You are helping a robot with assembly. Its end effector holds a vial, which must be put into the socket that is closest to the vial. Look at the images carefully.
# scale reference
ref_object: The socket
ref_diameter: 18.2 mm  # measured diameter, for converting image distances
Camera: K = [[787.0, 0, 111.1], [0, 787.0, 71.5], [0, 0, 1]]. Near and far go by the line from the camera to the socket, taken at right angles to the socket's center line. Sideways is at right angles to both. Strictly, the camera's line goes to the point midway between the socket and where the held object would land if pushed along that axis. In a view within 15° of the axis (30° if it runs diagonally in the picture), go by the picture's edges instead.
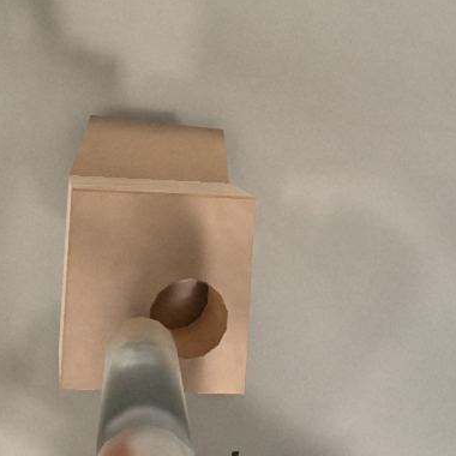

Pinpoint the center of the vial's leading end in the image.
(140, 350)
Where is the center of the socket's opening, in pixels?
(188, 318)
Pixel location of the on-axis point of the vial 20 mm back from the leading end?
(142, 387)
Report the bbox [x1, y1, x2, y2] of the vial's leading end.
[106, 315, 175, 386]
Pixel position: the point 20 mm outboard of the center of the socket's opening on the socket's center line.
(205, 347)
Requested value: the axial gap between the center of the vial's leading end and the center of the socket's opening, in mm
14
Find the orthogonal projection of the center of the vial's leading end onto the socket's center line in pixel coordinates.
(200, 338)
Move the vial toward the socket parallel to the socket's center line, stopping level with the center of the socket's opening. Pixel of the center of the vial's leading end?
(134, 330)
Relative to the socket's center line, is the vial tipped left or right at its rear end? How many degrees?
5.2° left
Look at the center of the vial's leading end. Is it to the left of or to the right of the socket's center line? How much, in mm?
12 mm left
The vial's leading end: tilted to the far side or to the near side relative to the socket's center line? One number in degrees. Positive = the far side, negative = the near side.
2.6
